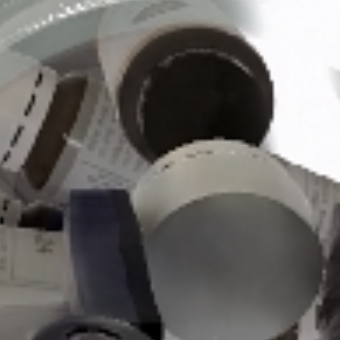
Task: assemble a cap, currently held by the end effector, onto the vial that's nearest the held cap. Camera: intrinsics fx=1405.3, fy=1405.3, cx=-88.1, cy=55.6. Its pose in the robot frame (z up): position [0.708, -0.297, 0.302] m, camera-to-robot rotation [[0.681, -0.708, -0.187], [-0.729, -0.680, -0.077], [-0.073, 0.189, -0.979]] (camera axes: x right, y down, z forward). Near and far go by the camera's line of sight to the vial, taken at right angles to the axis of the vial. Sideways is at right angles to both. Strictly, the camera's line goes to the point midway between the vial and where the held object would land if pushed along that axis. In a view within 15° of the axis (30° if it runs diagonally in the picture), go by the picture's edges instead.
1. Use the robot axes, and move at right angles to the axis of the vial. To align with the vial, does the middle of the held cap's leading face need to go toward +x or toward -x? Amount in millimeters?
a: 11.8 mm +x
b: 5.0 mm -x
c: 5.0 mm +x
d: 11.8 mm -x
c
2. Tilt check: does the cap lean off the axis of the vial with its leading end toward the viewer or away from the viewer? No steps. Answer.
Toward
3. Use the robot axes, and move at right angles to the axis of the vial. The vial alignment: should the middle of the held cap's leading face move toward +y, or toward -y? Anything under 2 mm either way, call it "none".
none
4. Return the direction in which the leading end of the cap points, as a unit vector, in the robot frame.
[0.15, 0.16, -0.98]
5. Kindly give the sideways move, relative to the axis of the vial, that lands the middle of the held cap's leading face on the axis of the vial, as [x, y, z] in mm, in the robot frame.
[5.0, 0.2, 0.0]
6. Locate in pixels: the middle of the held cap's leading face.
x=213, y=214
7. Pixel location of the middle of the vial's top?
x=204, y=117
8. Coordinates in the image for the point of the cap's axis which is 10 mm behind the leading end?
x=225, y=257
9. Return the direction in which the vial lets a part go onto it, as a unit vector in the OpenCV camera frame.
[0.07, -0.19, 0.98]
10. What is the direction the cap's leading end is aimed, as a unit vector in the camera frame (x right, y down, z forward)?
[0.06, -0.40, 0.92]
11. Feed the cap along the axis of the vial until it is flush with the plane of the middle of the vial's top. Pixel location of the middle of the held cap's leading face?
x=180, y=142
